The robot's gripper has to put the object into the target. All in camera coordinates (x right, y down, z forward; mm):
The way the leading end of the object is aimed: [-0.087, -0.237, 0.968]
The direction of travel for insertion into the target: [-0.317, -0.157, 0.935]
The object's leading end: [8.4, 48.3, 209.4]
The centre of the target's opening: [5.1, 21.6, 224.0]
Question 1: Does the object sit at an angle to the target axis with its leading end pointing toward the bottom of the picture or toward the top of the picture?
Up
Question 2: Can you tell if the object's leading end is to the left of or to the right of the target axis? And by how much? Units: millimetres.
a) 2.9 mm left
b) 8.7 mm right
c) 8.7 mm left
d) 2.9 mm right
a
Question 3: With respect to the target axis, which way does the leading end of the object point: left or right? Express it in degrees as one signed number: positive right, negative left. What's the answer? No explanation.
13
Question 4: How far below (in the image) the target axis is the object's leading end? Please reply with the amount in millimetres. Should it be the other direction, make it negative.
23.9
